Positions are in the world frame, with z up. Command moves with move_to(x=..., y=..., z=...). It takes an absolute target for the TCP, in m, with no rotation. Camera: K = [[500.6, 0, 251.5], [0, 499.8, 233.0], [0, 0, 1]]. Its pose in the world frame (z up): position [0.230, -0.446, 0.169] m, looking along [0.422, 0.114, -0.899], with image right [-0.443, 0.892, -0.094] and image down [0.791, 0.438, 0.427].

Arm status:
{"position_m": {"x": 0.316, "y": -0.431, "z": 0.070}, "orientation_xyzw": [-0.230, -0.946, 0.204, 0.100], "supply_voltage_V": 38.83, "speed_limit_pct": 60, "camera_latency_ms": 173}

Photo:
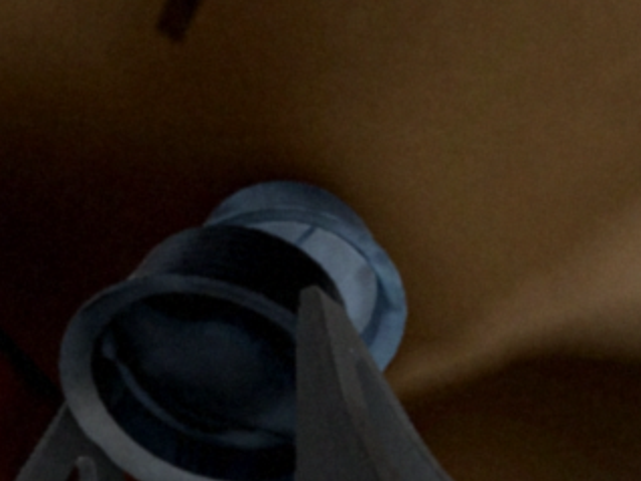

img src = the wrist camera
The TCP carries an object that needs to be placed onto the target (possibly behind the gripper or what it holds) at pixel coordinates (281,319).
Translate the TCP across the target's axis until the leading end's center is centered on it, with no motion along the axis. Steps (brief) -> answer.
Now at {"x": 0.316, "y": -0.431, "z": 0.070}
Move by {"x": -0.003, "y": 0.012, "z": 0.000}
x: 0.316 - 0.003 = 0.313
y: -0.431 + 0.012 = -0.419
z: 0.070 + 0.000 = 0.070
Answer: move_to(x=0.313, y=-0.419, z=0.070)
